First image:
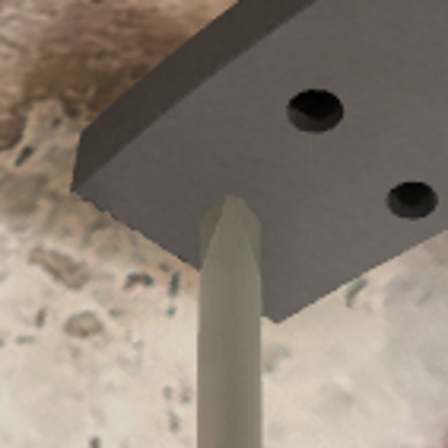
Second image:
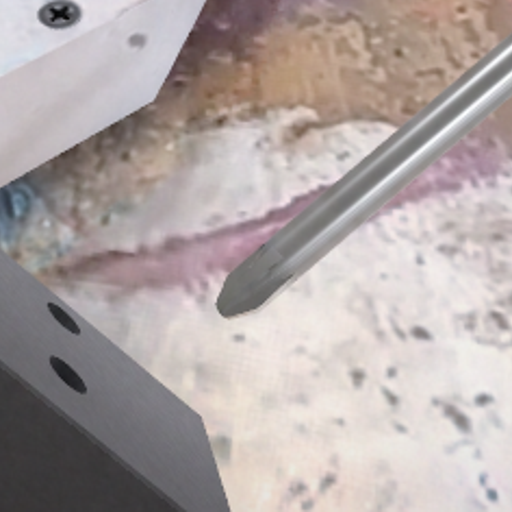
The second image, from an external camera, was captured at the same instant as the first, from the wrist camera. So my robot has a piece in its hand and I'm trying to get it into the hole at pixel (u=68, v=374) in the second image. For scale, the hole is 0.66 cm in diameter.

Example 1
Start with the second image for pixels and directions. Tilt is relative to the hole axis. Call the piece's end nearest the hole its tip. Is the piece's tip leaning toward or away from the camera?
It's leaning toward the camera.
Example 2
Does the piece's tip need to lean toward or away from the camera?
It needs to lean away from the camera.
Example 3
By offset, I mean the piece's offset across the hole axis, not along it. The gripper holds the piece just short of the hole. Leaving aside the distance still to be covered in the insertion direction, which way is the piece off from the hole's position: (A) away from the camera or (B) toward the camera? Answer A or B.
B
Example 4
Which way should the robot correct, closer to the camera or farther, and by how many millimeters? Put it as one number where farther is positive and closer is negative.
+4.9 mm
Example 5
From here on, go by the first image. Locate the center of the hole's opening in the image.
(315,111)
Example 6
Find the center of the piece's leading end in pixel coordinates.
(230,198)
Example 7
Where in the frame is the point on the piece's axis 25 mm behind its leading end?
(229,405)
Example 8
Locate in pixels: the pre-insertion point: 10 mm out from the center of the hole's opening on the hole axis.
(320,155)
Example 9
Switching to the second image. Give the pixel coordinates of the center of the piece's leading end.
(220,313)
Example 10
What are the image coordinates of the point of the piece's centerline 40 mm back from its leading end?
(461,107)
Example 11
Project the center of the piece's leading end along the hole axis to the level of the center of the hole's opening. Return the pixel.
(107,432)
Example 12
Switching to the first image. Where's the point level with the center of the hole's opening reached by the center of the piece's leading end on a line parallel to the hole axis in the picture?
(228,103)
